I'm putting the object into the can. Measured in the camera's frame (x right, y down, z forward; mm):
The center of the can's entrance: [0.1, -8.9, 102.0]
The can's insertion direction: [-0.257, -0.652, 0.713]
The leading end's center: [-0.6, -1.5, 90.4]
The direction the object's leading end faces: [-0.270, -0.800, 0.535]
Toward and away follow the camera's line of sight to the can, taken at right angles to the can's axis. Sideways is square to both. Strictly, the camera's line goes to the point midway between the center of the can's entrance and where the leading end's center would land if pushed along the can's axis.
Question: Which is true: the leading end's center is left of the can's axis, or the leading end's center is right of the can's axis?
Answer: Left
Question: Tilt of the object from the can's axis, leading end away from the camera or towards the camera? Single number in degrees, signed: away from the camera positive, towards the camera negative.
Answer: -13.0
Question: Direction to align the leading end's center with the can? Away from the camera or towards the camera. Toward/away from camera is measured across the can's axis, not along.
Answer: Away
